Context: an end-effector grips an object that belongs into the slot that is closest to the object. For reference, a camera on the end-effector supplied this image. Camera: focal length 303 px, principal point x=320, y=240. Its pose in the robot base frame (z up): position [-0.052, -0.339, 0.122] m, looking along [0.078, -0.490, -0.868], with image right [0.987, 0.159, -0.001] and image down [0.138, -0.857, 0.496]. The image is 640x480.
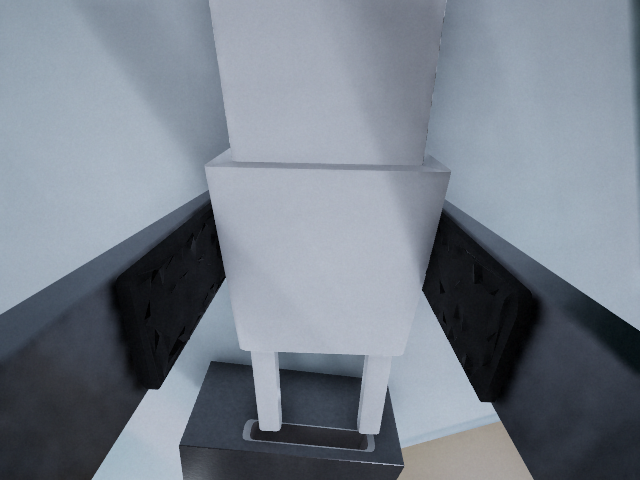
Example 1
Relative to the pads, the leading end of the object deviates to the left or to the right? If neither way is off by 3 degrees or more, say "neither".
neither
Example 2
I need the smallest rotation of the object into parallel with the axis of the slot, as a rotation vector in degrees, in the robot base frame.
[2, 0, -9]
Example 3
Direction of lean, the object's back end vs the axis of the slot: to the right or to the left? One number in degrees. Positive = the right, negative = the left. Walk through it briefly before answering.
Leading end at x=319, y=425
50 mm back along its center line: x=320, y=334
If it were straight, that would be at x=343, y=339
The difference has a component of 24.0 px to the left
At about 3.08 px/mm, that's 24.0 / 3.08 = 7.8 mm
Its back end leans asin(7.8 / 50) = 9° that way, so its leading end points to the right
Answer: -9
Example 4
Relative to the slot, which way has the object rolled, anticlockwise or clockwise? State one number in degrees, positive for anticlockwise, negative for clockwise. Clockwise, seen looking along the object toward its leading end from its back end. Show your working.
Across its leading end, its midline runs from x=260, y=424 to x=379, y=426
Matched to the slot, that would run from x=260, y=424 to x=378, y=425
So it's rolled about 1° clockwise
Answer: -1
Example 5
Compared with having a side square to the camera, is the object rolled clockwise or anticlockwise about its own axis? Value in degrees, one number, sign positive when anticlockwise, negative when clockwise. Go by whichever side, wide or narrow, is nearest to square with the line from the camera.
-1
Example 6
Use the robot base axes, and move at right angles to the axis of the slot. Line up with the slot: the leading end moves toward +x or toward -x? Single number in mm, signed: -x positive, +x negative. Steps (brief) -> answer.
Move to the right ≈ -2.6 mm, along [0.97, 0.00, 0.26]
Move away from the viewer ≈ -0.4 mm, along [0.26, 0.00, -0.97]
x: -2.6 × 0.97 + -0.4 × 0.26 = -2.6 mm
Answer: +2.6
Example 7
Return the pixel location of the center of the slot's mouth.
x=310, y=435
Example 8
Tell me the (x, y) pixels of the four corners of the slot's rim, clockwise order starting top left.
x=252, y=420, x=366, y=431, x=368, y=450, x=249, y=439
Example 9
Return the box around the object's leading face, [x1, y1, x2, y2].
[258, 416, 380, 434]
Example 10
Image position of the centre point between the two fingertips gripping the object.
x=323, y=228
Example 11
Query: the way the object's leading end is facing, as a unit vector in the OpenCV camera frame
[-0.01, 0.88, 0.47]
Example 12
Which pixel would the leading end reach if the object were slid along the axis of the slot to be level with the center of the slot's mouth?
x=316, y=436
